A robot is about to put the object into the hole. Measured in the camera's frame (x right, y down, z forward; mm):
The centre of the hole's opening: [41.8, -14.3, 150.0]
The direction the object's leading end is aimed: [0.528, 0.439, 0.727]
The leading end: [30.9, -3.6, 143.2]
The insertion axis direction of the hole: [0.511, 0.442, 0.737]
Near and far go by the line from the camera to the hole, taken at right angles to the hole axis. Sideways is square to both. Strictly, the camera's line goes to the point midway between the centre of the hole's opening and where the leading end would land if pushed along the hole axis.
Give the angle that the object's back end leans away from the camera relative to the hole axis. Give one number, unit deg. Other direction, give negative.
1

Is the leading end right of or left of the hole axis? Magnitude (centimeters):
1.30 cm left

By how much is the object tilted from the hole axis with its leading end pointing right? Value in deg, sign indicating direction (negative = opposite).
1

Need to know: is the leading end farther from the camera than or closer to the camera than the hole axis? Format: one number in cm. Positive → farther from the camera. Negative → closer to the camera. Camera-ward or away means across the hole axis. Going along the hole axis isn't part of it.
-0.87
